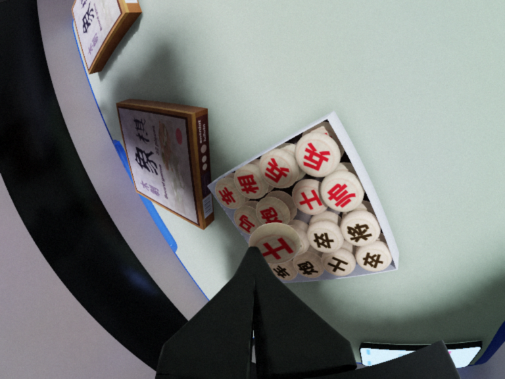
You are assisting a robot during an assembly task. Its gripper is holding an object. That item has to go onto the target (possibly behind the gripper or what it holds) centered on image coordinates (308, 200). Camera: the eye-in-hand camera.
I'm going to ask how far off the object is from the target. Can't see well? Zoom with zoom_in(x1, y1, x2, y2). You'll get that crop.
zoom_in(220, 140, 340, 260)
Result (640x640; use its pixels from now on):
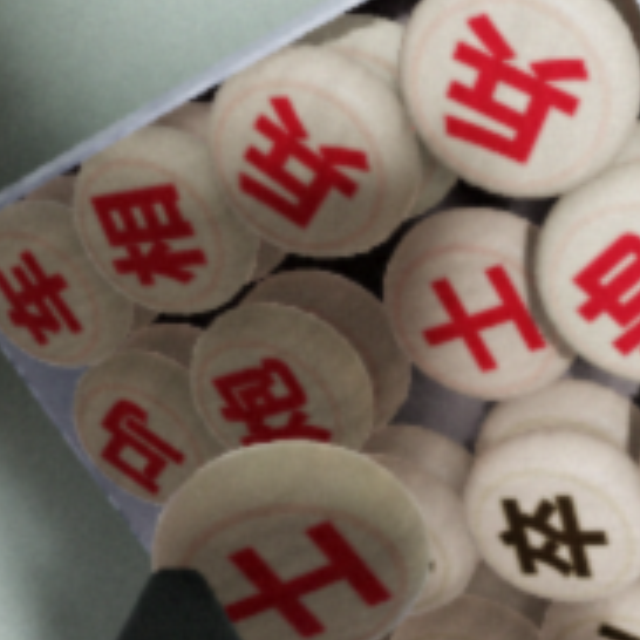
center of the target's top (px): (474, 322)
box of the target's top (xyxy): [381, 234, 570, 402]
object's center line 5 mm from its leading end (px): (291, 565)
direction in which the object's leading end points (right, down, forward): [0.07, -0.54, 0.84]
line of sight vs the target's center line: 37°
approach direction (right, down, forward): [0.50, -0.49, 0.72]
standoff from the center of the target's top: 43 mm
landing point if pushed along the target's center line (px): (441, 303)
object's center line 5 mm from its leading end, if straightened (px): (268, 561)

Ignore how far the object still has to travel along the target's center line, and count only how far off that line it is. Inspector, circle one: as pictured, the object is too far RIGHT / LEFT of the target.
Left

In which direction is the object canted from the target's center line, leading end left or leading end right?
left

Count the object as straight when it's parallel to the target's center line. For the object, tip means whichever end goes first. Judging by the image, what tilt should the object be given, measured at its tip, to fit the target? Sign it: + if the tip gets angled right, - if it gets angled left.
24°

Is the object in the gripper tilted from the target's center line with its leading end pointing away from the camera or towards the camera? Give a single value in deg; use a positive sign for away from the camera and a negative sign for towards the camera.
10

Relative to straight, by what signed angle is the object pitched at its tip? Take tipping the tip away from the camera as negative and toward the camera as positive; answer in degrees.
-10°
